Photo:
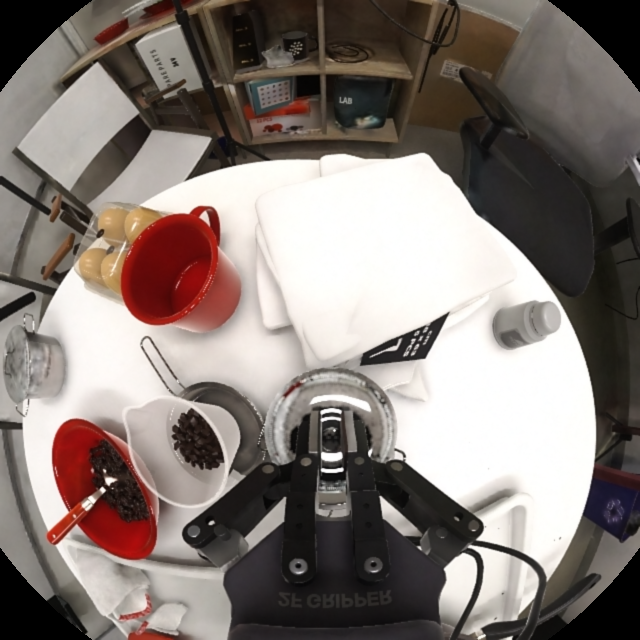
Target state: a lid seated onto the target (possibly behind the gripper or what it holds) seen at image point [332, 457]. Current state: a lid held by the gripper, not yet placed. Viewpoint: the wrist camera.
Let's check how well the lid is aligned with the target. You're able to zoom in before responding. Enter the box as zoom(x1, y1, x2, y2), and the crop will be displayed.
zoom(190, 270, 470, 550)
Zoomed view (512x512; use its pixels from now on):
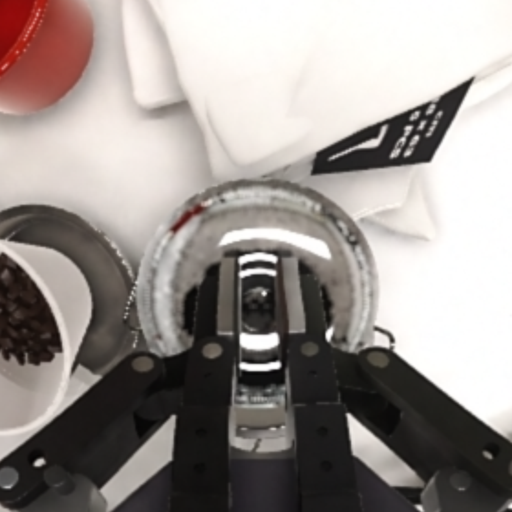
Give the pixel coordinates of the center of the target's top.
(260, 342)
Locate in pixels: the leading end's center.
(258, 298)
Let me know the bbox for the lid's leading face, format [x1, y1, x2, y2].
[136, 178, 378, 407]
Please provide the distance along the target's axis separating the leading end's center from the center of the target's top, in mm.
15
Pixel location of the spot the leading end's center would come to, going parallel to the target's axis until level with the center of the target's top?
(257, 290)
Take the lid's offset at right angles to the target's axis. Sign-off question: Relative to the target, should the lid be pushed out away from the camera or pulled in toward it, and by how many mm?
Out away from the camera, 23 mm
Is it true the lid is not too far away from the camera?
Yes
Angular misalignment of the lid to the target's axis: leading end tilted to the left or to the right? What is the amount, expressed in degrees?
0°
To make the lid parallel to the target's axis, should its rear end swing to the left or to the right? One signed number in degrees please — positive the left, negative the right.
0
